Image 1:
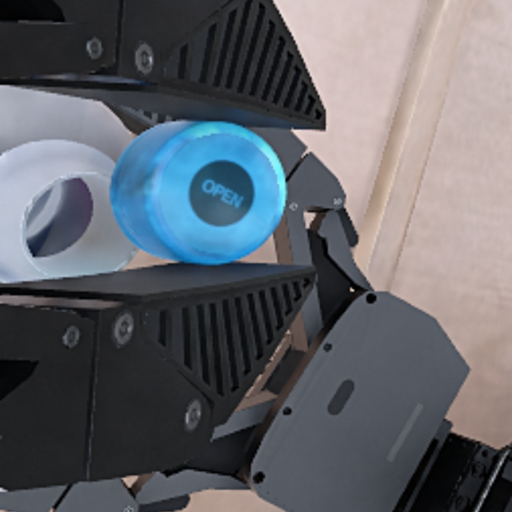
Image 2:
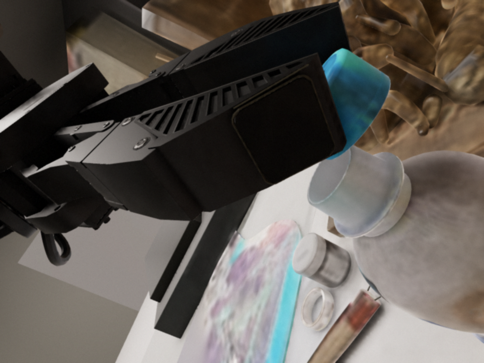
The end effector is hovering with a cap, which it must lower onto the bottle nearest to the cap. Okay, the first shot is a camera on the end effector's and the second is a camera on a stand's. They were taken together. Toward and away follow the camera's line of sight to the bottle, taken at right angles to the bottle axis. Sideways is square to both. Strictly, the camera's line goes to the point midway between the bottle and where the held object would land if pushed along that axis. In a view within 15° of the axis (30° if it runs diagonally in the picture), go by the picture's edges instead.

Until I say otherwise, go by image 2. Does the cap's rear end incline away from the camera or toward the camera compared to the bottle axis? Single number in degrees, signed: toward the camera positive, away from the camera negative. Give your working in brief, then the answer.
If it were straight, the cap would be seen about 67° from end-on
It's seen about 73° from end-on
Its rear end leans 73 - 67 = 6° away from the camera, so its leading end points toward the camera
Answer: -6
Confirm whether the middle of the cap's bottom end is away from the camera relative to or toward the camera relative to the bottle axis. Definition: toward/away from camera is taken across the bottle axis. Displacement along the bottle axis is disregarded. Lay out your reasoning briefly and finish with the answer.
Image 2: leading end at (354, 119), bottle at (328, 173)
Image 1: leading end at (184, 190), bottle at (84, 227)
Let g be the gap along the axis, d the offset away from image 2's camera, and s the offset downward in image 2
s ≈ -19.5 mm
In image 2 it looks 1.7 mm out along the axis: 0.91 g + 0.4 d + 0.04 s = 1.7
In image 1 it looks 13.5 mm out along the axis: 0.4 g - 0.79 d - 0.46 s = 13.5
Solving: g = 4.3 mm, d = -3.6 mm
Answer: toward
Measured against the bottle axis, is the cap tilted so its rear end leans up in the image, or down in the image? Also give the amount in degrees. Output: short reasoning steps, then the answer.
Leading end at (354, 119)
10 mm back along its center line: (329, 102)
If it were straight, that would be at (329, 103)
The difference has a component of 1.4 px up in the image
At about 3.34 px/mm, that's 1.4 / 3.34 = 0.4 mm
Its rear end leans asin(0.4 / 10) = 2° that way, so its leading end points down in the image
Answer: 2° up
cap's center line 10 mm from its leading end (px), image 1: (206, 192)
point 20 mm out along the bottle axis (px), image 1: (127, 244)
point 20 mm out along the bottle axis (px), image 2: (279, 146)
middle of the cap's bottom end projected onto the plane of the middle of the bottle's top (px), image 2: (365, 125)
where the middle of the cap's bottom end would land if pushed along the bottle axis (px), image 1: (175, 188)
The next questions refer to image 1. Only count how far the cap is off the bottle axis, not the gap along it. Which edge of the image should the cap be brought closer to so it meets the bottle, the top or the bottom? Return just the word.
bottom
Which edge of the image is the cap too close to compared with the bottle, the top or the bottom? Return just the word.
top
